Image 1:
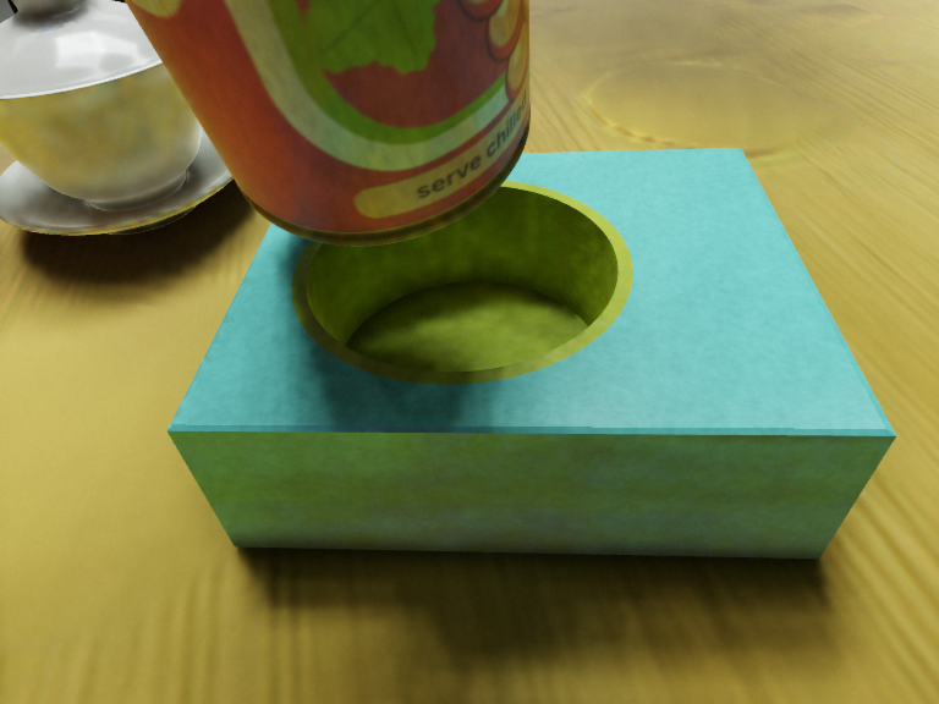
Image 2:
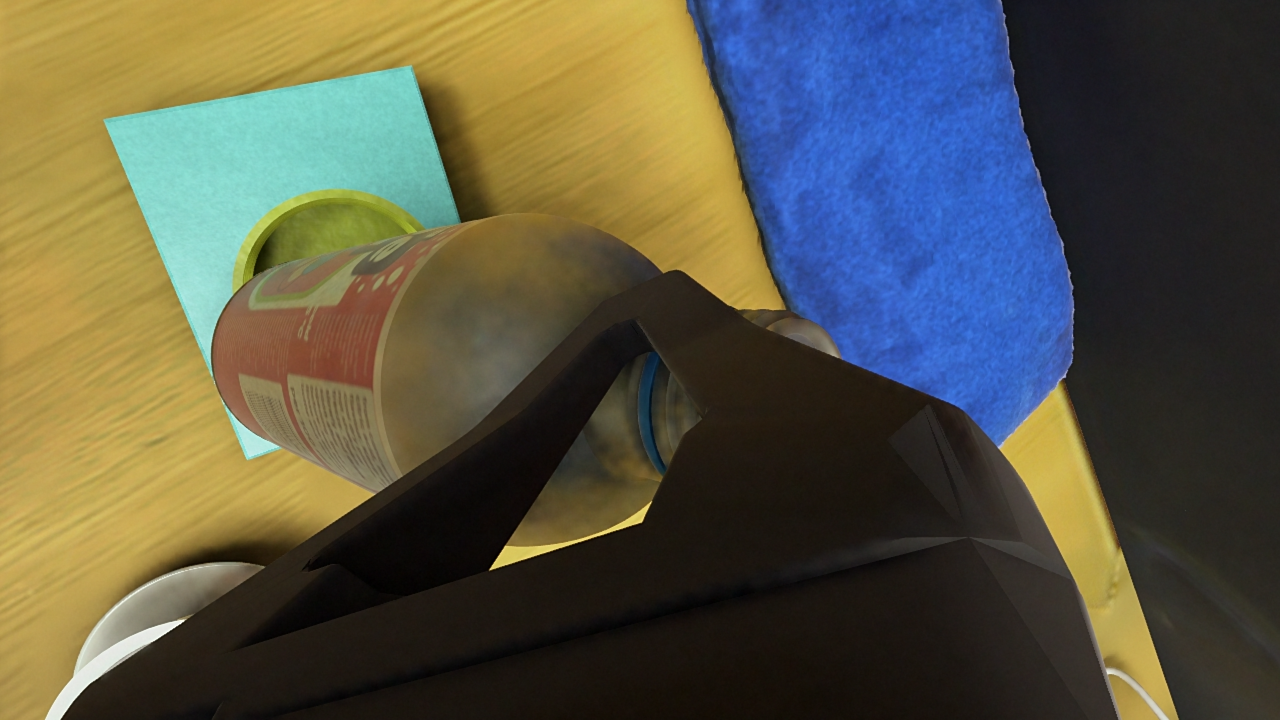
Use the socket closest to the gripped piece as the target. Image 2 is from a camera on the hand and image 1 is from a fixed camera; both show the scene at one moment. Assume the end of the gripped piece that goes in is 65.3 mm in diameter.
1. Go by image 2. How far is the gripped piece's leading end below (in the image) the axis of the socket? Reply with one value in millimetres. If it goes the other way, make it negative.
20.5
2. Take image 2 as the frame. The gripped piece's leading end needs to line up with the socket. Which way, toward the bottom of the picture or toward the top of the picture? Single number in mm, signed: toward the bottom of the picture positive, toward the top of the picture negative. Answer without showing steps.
-20.5
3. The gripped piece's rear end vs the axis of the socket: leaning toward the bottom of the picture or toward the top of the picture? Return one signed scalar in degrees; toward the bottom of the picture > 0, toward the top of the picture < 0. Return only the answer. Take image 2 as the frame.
-3
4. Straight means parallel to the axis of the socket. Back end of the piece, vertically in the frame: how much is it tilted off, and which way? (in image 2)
3°, up
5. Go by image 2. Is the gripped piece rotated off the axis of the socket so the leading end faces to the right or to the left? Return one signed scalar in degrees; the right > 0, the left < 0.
-19
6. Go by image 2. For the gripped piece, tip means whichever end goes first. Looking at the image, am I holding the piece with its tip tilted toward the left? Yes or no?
Yes
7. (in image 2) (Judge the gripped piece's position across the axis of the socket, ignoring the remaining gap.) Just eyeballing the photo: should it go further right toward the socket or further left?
It should go further right.
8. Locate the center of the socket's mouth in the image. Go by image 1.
(461, 262)
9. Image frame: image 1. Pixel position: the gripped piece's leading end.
(379, 126)
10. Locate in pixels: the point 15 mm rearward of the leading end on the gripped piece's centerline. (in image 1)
(363, 67)
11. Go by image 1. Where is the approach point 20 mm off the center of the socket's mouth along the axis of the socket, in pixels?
(454, 181)
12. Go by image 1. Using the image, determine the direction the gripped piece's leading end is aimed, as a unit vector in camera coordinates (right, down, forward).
[0.10, 0.46, 0.88]
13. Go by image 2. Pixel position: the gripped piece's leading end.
(319, 354)
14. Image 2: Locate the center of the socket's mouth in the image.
(347, 291)
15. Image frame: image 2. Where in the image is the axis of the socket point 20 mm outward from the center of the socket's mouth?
(348, 293)
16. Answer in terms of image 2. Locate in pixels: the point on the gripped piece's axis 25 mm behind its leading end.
(345, 357)
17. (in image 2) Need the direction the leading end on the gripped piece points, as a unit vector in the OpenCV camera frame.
[-0.67, -0.04, 0.74]
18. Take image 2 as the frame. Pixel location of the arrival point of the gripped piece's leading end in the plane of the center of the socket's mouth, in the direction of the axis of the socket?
(321, 346)
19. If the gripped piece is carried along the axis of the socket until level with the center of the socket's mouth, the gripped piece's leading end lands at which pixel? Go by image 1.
(395, 226)
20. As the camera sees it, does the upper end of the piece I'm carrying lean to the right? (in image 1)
No
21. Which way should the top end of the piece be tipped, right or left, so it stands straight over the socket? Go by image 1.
It should be tipped right.
